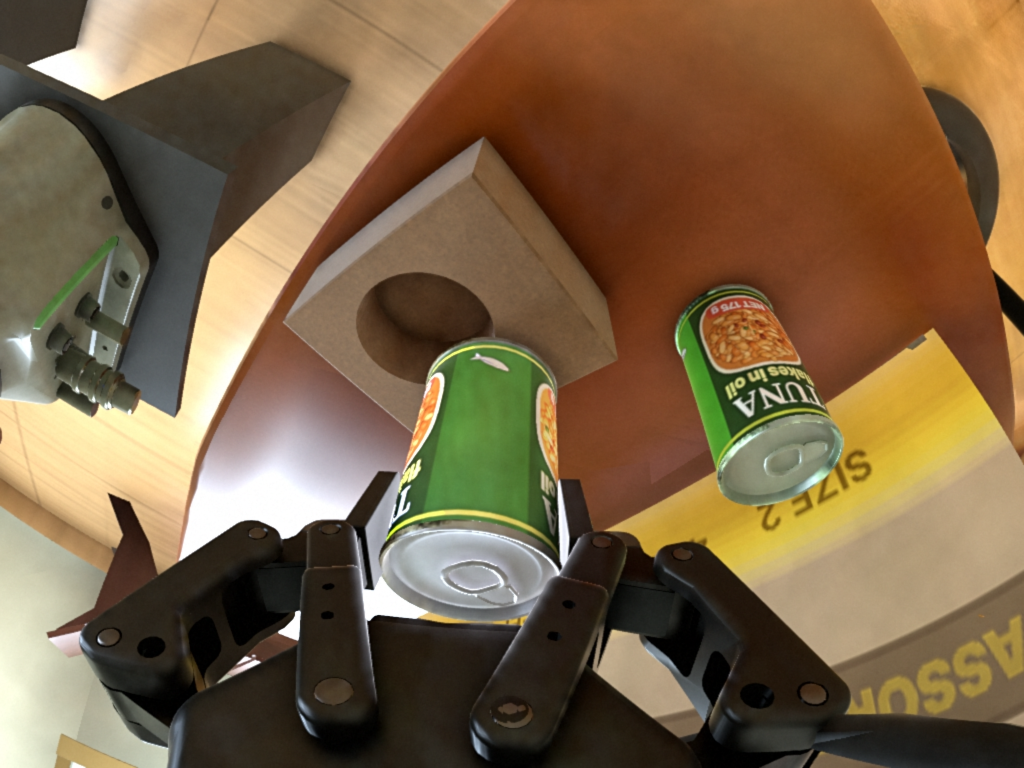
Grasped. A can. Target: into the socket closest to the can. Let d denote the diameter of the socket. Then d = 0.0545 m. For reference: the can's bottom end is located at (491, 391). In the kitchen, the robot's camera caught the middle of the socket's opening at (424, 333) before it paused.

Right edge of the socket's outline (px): (493, 345)
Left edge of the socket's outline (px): (355, 321)
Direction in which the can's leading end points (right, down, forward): [0.04, -0.61, 0.79]
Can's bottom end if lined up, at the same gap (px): (422, 339)
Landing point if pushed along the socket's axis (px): (492, 385)
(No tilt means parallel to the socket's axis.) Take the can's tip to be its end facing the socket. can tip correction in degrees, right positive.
-2
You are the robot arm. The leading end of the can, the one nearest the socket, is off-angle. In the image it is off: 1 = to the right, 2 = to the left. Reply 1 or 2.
1
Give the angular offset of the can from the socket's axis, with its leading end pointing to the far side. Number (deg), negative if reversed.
6
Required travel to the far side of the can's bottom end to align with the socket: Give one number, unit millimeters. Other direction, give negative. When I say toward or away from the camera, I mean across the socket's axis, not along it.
-21
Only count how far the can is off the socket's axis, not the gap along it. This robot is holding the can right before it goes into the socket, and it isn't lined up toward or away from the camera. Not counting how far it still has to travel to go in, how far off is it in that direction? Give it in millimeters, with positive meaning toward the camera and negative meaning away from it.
-21 mm
